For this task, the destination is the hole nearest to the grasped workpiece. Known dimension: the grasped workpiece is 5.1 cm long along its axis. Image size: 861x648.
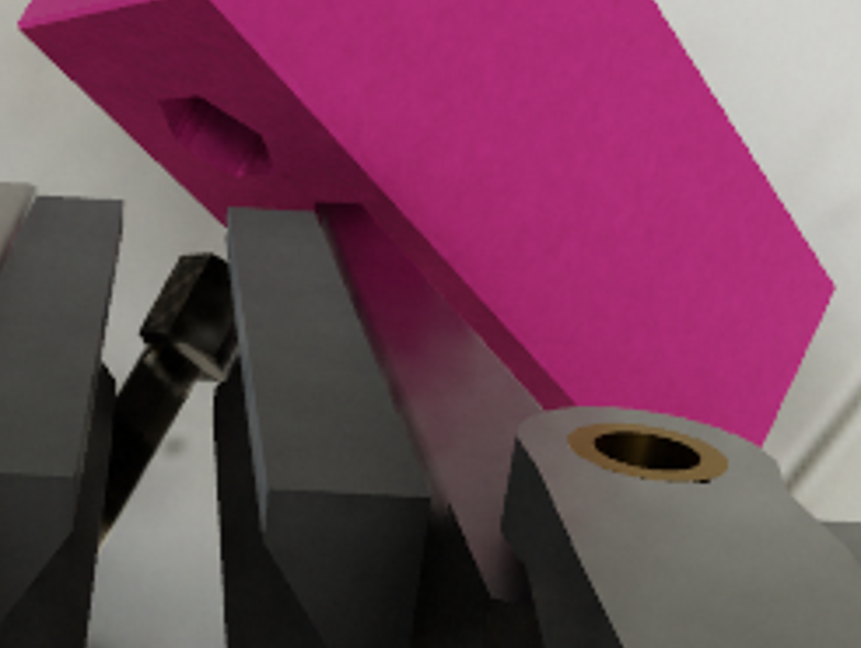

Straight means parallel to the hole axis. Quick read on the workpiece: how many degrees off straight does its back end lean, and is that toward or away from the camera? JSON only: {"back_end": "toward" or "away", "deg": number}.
{"back_end": "toward", "deg": 3}
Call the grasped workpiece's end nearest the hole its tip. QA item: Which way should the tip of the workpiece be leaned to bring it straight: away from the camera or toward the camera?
The tip should be leaned 3° toward the camera.
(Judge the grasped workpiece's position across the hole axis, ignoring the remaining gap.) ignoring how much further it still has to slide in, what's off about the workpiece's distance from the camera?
it's too close
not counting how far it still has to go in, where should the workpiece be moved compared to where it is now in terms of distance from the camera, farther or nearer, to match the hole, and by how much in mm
farther, 1.9 mm
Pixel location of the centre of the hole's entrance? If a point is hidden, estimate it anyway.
(217, 138)
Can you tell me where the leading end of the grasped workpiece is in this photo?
(224, 278)
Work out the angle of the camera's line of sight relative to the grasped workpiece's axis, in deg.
67
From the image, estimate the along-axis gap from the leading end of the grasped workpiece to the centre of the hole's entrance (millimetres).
12.2
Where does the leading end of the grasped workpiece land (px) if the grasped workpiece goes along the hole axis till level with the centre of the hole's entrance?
(286, 168)
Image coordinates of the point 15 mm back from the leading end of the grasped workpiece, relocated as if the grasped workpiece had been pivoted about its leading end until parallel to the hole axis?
(145, 419)
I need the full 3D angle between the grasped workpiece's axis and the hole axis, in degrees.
3
